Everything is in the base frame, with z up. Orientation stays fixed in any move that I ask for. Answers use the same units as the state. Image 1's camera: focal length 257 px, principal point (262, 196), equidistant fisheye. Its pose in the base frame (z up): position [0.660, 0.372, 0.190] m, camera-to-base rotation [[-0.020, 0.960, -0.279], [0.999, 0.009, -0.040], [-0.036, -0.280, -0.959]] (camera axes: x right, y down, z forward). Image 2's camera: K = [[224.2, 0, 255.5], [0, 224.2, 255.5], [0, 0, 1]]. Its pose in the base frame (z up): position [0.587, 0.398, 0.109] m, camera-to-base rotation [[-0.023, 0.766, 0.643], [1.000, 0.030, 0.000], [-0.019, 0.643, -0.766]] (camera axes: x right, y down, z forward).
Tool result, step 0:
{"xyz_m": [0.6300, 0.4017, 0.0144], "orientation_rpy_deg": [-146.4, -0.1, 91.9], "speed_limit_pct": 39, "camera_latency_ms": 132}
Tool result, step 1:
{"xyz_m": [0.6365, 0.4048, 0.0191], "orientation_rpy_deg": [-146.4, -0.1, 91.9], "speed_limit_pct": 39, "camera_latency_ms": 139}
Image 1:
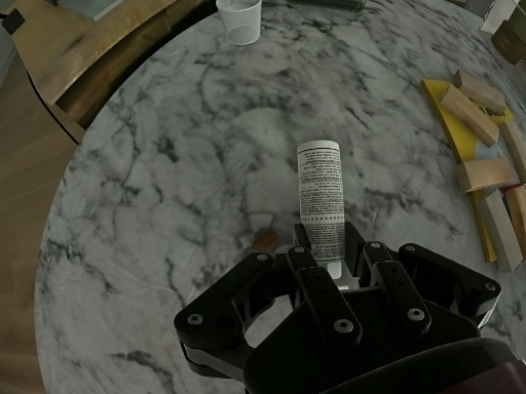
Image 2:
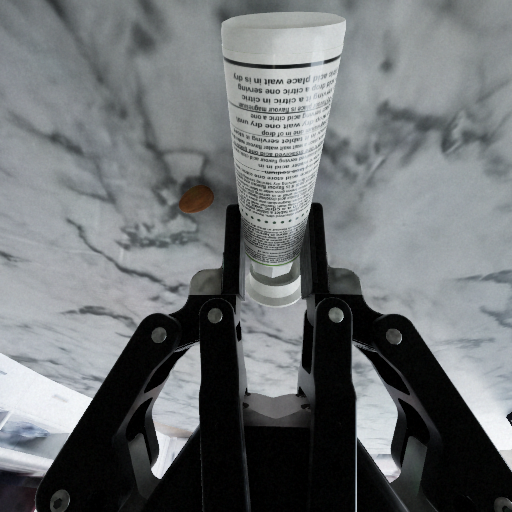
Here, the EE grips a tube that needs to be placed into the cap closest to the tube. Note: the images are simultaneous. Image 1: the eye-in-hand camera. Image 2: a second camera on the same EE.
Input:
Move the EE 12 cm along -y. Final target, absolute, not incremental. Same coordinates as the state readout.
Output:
[0.6365, 0.2848, 0.0191]
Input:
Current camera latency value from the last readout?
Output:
139 ms
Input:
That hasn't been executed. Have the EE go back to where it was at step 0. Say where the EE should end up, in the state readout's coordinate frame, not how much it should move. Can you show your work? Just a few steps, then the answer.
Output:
Now at [0.6365, 0.4048, 0.0191]
Move by [-0.0065, -0.0031, -0.0047]
x: 0.6365 - 0.0065 = 0.6300
y: 0.4048 - 0.0031 = 0.4017
z: 0.0191 - 0.0047 = 0.0144
Answer: [0.6300, 0.4017, 0.0144]
